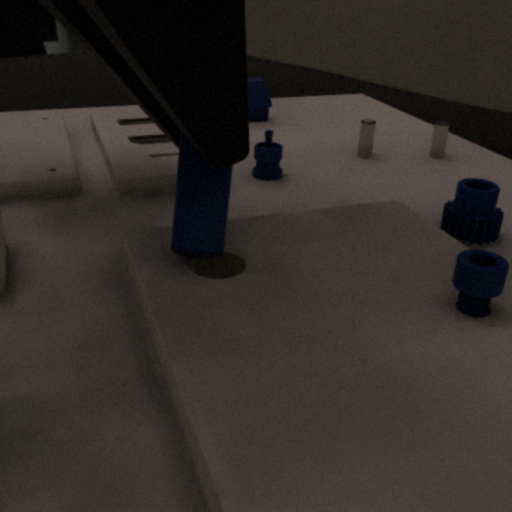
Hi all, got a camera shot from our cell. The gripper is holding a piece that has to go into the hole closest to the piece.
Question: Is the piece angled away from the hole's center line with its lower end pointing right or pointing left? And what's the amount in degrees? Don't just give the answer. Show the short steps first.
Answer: Lower end at [197, 253]
20 mm back along its center line: [203, 187]
If it were straight, that would be at [195, 190]
The difference has a component of 7.3 px right
At about 3.45 px/mm, that's 7.3 / 3.45 = 2.1 mm
Its top leans asin(2.1 / 20) = 6° that way, so its lower end points left
Answer: left, 6 deg

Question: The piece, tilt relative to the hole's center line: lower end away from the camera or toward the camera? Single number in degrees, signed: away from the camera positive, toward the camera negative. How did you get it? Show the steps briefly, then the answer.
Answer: If it were straight, the piece would be seen about 63° from end-on
It's seen about 78° from end-on
Its top leans 78 - 63 = 15° away from the camera, so its lower end points toward the camera
Answer: -15

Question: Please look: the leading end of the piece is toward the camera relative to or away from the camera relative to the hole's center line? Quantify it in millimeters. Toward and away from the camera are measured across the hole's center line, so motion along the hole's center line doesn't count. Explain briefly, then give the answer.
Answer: Lower end at [197, 253], hole at [218, 264]
Gap along the axis ≈ 2.4 mm
Pushed straight in, it lands at [197, 260]
Its miss has a component of 4.6 px away from the camera
Scale that way ≈ 1.55 px/mm
Offset = 4.6 / 1.55 = 3.0 mm
Answer: away, 3.0 mm

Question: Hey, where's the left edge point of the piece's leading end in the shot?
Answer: [170, 250]

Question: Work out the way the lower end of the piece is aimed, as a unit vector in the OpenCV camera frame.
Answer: [-0.11, 0.97, 0.20]
